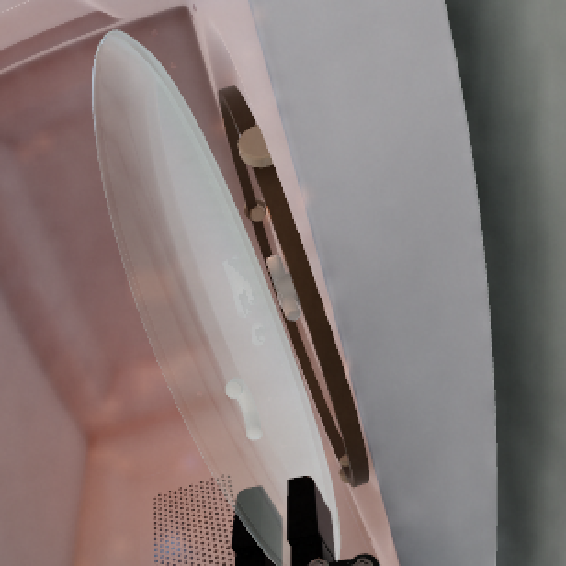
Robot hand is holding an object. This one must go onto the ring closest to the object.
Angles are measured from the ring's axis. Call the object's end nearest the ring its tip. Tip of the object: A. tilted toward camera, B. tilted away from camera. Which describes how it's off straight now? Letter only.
A
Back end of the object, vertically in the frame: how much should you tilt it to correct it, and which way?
2°, up
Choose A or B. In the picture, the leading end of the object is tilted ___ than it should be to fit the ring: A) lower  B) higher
B
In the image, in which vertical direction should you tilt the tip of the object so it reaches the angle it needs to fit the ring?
Down
